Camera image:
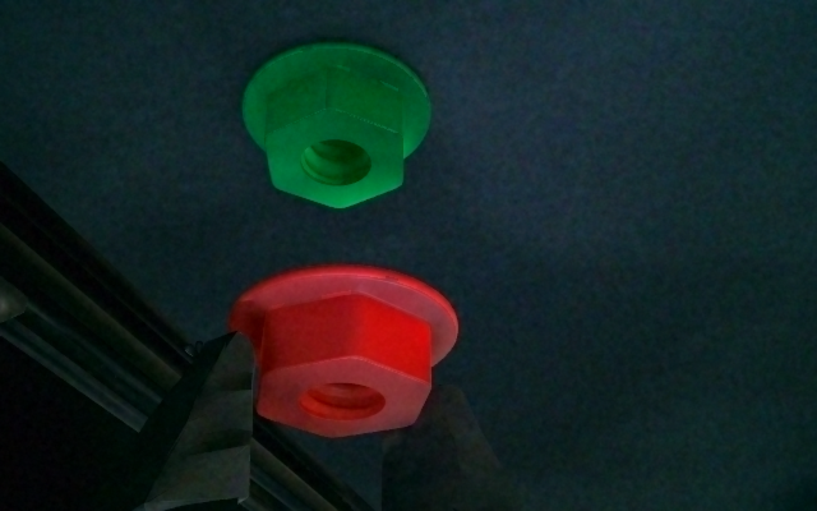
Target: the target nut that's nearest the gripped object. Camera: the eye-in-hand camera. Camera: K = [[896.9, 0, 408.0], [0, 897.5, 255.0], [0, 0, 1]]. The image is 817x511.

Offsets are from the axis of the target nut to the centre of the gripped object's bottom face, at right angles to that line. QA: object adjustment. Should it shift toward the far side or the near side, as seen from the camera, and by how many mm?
Far side, 2.9 mm
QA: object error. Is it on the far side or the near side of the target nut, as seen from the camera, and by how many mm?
Near side, 2.9 mm
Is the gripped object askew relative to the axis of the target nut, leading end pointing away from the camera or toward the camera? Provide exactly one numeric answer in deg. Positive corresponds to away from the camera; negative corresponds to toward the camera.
-0.1
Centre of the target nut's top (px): (335, 163)
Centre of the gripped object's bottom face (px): (344, 325)
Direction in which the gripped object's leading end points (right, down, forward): [-0.02, -0.82, 0.57]
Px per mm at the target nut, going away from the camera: 3.7
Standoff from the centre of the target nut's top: 34.3 mm
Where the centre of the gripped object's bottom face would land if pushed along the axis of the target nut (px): (347, 153)
